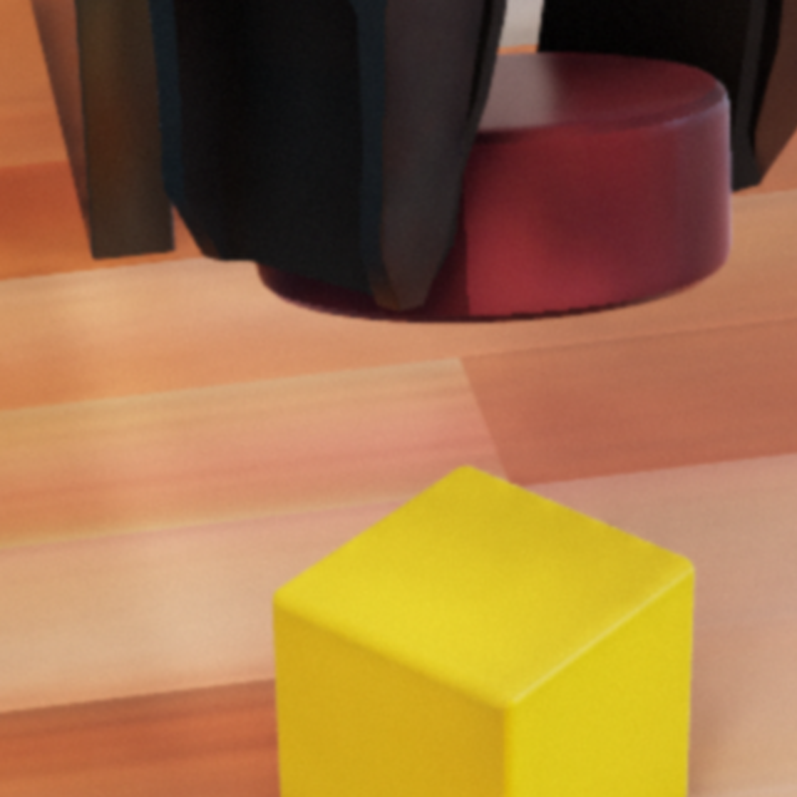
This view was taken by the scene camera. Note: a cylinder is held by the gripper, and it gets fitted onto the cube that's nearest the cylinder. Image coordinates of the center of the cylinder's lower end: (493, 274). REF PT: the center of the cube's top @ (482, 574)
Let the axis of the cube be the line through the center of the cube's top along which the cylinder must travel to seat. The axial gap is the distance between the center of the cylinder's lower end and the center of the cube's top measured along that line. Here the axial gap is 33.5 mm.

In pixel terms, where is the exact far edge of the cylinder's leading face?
(494, 226)

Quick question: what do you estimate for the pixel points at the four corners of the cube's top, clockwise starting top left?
(265, 589), (462, 458), (699, 559), (504, 701)

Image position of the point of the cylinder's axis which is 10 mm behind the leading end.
(489, 163)

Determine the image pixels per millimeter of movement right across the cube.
10.6

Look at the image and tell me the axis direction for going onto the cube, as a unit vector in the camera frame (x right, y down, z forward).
[0.05, 0.81, 0.58]

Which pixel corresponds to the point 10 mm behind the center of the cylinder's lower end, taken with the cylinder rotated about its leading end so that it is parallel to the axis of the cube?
(492, 175)

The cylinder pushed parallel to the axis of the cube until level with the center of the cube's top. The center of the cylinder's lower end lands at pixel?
(494, 584)

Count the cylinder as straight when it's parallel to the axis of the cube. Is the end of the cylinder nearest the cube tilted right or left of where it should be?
right

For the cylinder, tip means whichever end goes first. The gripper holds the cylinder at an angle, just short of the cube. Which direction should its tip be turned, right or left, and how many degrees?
Left, 2 degrees

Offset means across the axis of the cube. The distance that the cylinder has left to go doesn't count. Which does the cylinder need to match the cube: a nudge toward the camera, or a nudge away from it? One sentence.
It needs a nudge away from the camera.

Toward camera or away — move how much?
2 mm away from the camera.

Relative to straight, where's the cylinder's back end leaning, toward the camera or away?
It's leaning away from the camera.
